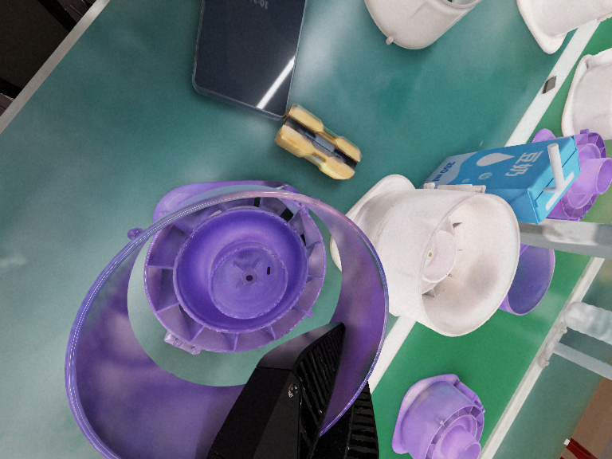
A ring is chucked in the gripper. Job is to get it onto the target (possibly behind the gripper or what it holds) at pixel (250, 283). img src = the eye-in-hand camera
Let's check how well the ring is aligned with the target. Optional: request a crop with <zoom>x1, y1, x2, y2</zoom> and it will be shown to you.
<zoom>10, 79, 390, 459</zoom>
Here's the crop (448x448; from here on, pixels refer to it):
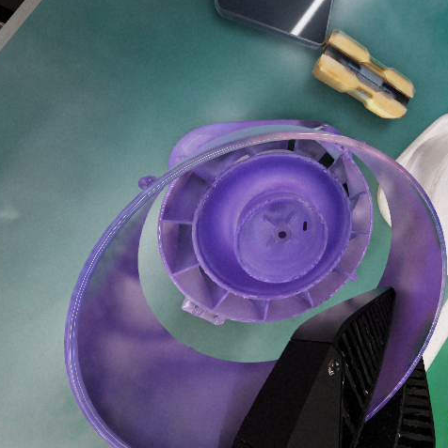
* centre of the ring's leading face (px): (287, 250)
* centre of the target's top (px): (284, 241)
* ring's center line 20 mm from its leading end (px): (293, 269)
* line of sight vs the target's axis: 24 deg
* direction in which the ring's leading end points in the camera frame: [-0.37, -0.14, 0.92]
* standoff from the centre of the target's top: 1.02 cm
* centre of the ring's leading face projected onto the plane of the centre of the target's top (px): (284, 242)
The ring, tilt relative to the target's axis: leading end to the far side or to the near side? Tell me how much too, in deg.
1 deg to the far side
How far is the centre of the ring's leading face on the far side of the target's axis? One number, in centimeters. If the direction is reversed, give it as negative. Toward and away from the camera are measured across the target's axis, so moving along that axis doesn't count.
0.08
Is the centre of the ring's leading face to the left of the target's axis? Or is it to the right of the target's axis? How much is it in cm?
0.03 cm right
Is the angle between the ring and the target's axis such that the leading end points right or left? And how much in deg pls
1 deg left
